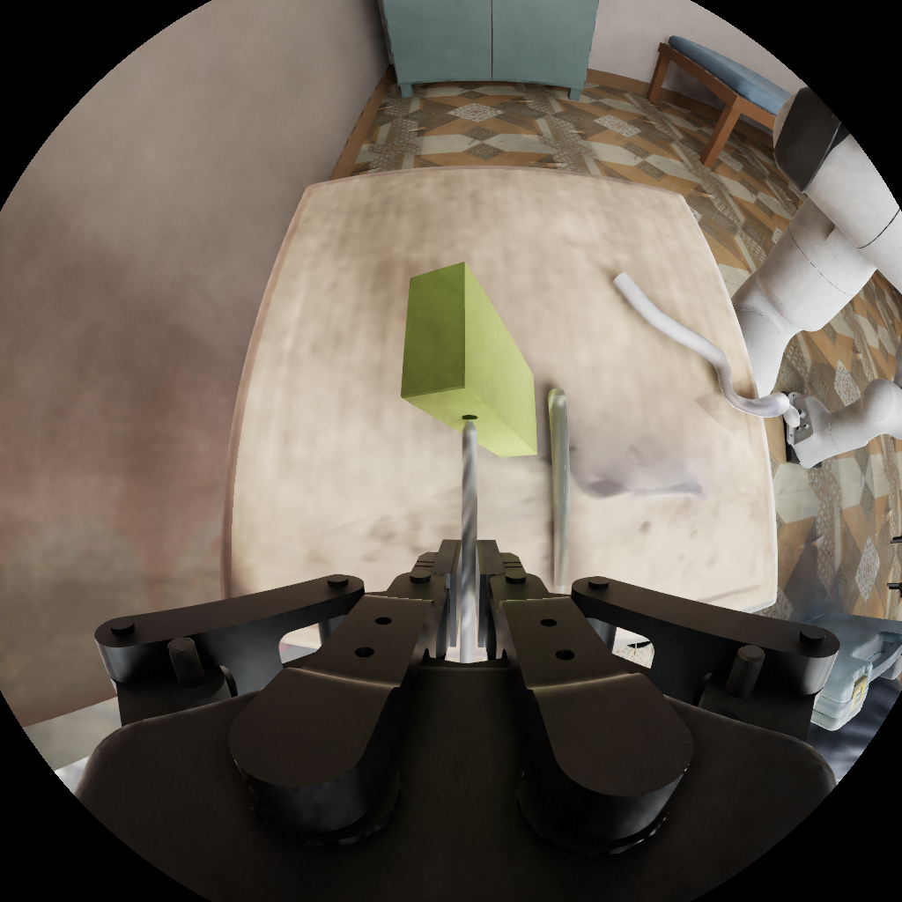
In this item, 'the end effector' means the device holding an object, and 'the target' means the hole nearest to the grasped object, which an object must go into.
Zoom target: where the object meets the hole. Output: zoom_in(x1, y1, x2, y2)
zoom_in(420, 390, 530, 500)
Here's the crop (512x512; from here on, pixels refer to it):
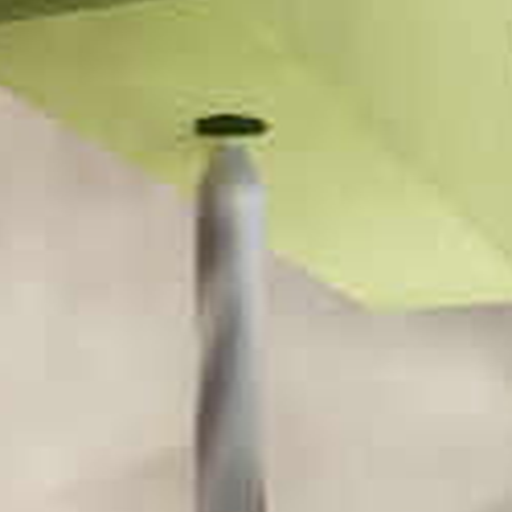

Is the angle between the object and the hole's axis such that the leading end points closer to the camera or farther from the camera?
closer

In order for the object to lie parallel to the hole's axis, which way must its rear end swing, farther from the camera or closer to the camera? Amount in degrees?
closer, 13.0 degrees
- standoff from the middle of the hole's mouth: 1.3 mm

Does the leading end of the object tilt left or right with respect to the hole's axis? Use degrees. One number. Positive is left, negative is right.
0.3
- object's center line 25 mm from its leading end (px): [229, 490]
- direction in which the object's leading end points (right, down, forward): [0.00, -1.00, -0.02]
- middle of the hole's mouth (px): [228, 127]
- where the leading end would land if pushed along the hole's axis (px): [229, 128]
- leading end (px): [229, 145]
